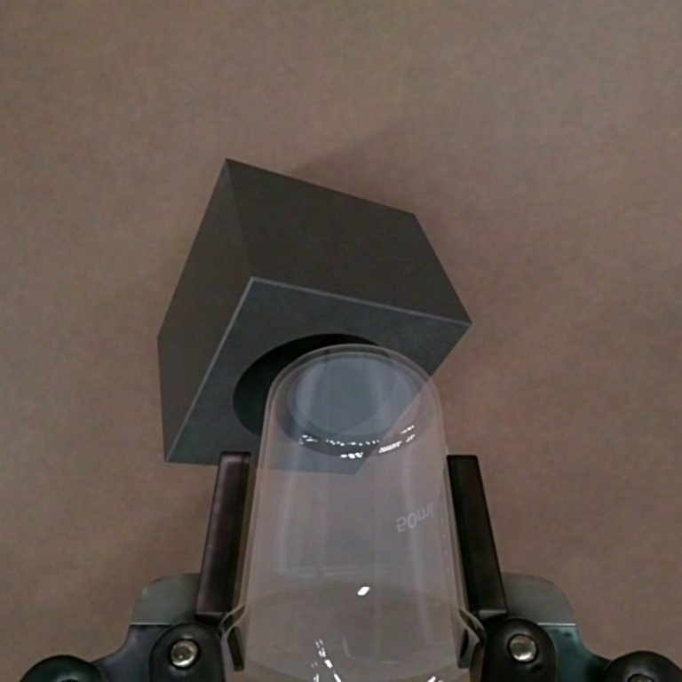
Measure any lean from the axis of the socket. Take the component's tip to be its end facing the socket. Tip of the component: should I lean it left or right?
Left.
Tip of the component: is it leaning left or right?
Right.
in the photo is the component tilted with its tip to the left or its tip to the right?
right
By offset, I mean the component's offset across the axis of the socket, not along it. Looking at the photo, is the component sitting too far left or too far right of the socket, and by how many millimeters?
Too far right, 9.4 mm
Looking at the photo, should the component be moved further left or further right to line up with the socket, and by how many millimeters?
Further left, 9.4 mm
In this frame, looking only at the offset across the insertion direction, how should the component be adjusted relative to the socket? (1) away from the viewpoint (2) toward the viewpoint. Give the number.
1
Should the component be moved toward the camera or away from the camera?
away from the camera
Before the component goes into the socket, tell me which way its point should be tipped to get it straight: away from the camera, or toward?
Toward
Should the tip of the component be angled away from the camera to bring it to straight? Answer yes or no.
no
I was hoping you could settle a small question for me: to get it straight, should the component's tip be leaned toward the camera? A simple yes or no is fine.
Yes
